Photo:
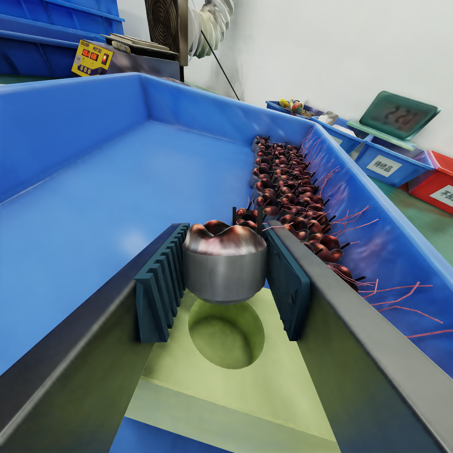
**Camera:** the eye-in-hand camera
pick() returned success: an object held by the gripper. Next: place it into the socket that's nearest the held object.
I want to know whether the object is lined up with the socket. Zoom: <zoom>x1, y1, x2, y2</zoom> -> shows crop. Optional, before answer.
<zoom>60, 130, 340, 410</zoom>
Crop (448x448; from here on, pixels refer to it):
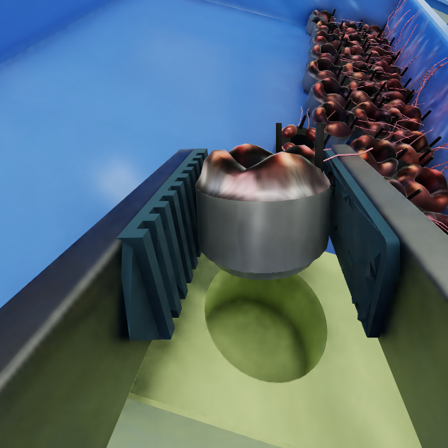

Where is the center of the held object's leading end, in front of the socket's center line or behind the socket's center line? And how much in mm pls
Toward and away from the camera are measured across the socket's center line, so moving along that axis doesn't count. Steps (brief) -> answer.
Leading end at (263, 244), socket at (267, 305)
Gap along the axis ≈ 19.3 mm
Pushed straight in, it lands at (248, 294)
Its miss has a component of 2.2 px away from the viewer
Scale that way ≈ 2.85 px/mm
Offset = 2.2 / 2.85 = 0.8 mm
So: Behind, 0.8 mm

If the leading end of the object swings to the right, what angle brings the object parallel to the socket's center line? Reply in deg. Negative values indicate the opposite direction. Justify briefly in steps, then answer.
Leading end at (263, 244)
30 mm back along its center line: (262, 140)
If it were straight, that would be at (293, 147)
The difference has a component of 33.4 px to the left
At about 3.83 px/mm, that's 33.4 / 3.83 = 8.7 mm
Its tail end leans asin(8.7 / 30) = 17° that way, so its leading end points to the right
So: -17

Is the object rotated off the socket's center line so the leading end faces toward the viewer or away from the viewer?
Toward

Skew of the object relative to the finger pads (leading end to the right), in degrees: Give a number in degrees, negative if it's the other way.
-1
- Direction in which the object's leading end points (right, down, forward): [0.01, 0.99, 0.14]
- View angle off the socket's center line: 41 degrees
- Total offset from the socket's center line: 6.4 mm
